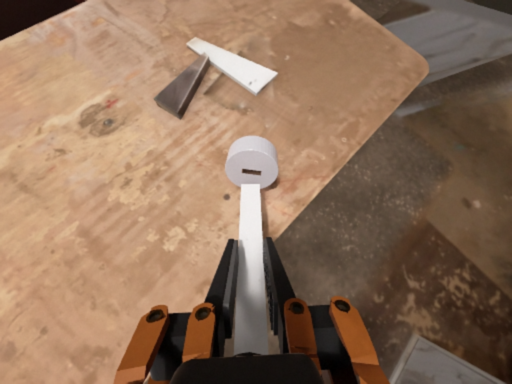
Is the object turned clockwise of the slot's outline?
No.

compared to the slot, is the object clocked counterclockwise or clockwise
counterclockwise

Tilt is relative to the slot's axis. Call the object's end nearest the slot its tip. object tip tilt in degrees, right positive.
-3.9

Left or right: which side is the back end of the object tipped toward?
Right
